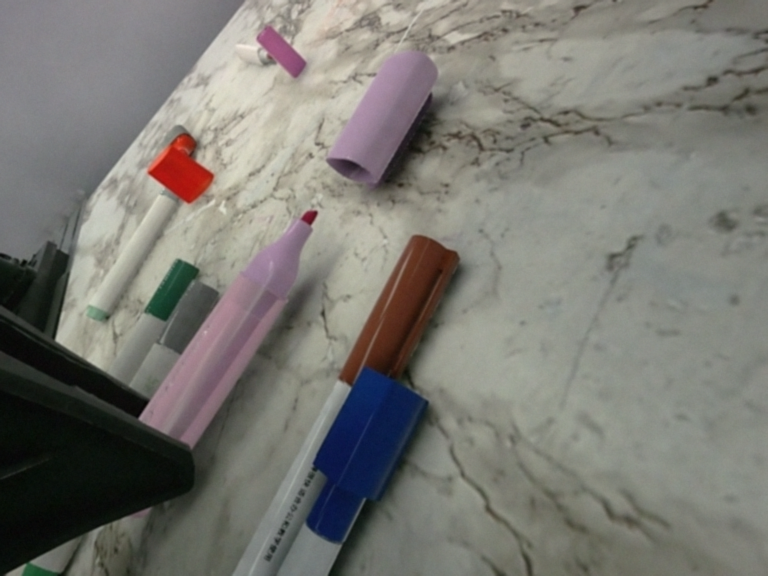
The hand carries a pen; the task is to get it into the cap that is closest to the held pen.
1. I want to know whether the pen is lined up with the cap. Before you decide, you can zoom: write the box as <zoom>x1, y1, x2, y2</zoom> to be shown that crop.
<zoom>190, 110, 390, 310</zoom>
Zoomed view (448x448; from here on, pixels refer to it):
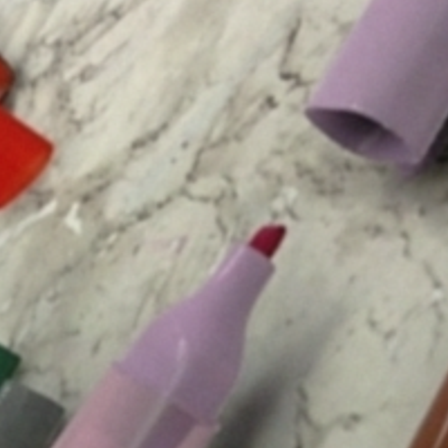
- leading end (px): (279, 224)
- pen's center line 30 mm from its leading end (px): (168, 390)
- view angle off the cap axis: 74 degrees
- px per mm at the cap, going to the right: 6.7
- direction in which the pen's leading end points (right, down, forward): [0.53, -0.84, 0.14]
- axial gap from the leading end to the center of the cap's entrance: 17.5 mm
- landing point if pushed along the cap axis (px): (336, 127)

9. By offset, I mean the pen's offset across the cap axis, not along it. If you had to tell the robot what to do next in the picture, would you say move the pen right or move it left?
I'd say move it right.

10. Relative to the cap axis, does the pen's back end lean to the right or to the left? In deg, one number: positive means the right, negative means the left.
-3
